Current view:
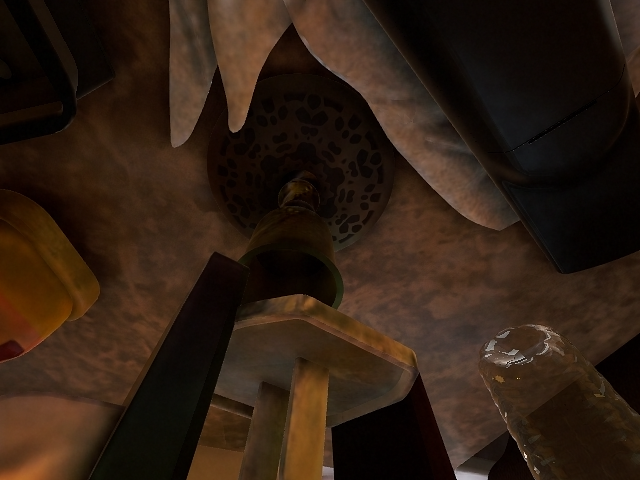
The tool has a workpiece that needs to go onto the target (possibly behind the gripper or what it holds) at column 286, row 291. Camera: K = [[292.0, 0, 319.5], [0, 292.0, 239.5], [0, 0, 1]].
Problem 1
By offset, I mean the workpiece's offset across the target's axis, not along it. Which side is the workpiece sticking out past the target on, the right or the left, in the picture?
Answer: right
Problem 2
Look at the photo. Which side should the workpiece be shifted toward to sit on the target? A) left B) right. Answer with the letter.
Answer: A
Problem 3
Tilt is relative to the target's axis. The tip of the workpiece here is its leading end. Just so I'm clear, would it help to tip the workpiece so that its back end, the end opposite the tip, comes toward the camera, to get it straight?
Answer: Yes
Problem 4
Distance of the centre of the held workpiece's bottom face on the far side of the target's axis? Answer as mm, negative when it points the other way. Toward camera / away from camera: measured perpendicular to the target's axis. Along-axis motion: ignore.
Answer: -2.1
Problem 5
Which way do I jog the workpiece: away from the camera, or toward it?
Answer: away
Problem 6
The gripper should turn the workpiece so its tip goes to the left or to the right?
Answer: So the tip goes to the left.
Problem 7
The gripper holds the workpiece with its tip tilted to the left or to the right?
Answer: The tip is tilted to the right.
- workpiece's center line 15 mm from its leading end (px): (278, 469)
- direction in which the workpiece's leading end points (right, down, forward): [0.08, -0.64, 0.76]
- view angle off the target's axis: 41°
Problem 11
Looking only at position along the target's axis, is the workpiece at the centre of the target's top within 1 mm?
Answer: no
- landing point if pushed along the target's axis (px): (300, 286)
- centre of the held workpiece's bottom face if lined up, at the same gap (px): (275, 374)
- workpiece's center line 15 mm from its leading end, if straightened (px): (286, 463)
